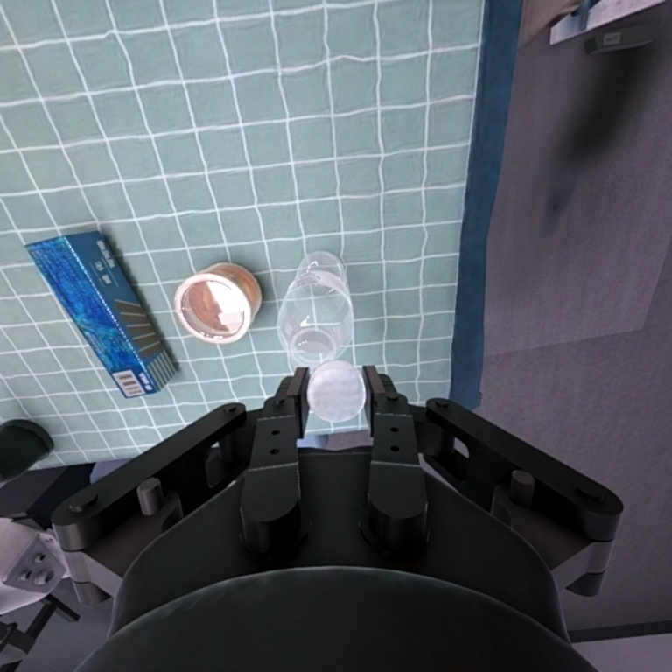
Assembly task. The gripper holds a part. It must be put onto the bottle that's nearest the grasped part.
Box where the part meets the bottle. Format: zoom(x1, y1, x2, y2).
zoom(280, 290, 440, 450)
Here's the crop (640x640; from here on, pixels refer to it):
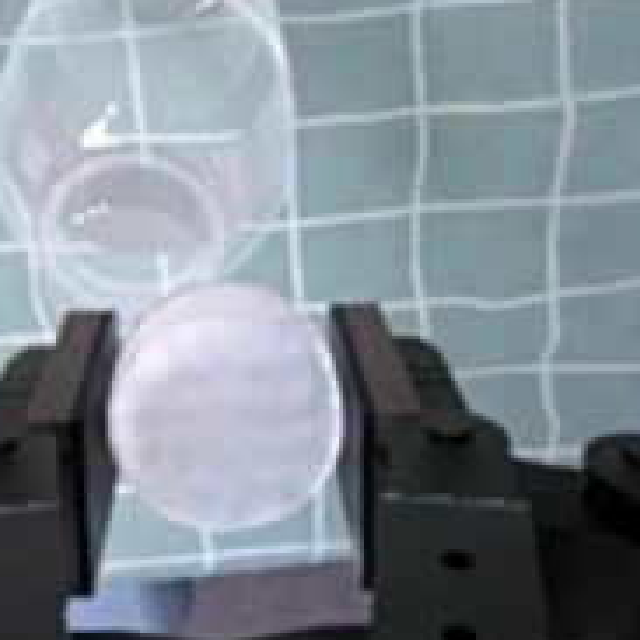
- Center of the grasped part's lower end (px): [224, 385]
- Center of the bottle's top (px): [127, 280]
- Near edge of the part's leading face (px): [230, 280]
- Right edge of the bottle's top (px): [212, 283]
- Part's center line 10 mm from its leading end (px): [225, 416]
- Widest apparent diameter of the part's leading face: 220 px
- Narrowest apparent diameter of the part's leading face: 203 px
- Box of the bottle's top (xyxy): [42, 205, 212, 350]
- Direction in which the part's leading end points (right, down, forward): [-0.01, -0.23, 0.97]
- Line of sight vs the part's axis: 24°
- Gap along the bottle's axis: 22.4 mm
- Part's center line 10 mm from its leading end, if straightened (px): [225, 431]
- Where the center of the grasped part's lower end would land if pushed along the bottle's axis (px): [221, 298]
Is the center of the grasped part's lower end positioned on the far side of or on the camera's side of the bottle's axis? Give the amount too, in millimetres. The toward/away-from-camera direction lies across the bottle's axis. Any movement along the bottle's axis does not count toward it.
Far side, 2.7 mm
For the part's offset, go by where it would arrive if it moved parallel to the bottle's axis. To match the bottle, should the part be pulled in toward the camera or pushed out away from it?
Pulled in
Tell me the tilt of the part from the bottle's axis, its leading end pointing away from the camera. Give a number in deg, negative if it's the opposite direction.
+13
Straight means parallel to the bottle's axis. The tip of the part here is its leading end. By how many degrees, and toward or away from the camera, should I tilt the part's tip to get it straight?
13 degrees, toward the camera.
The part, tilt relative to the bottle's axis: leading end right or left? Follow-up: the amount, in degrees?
Right, 1°
